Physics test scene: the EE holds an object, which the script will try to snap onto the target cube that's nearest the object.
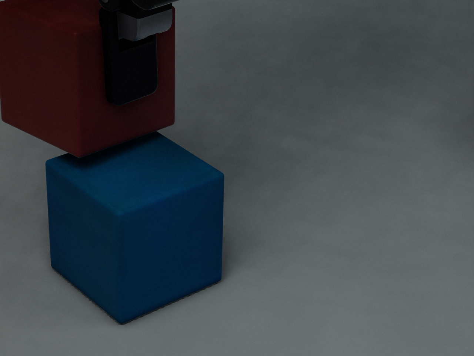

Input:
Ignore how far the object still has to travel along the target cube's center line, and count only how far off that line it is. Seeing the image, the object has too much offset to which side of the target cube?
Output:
The left
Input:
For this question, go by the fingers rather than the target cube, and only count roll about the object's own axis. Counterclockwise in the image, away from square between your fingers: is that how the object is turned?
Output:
Yes
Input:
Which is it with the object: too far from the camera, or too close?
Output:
Too far from the camera, 28.5 mm.
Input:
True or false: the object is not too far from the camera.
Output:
False
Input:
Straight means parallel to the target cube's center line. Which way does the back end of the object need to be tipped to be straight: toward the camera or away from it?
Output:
The back end needs to be tipped toward the camera.
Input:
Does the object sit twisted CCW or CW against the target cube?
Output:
It sits twisted 6° CCW.
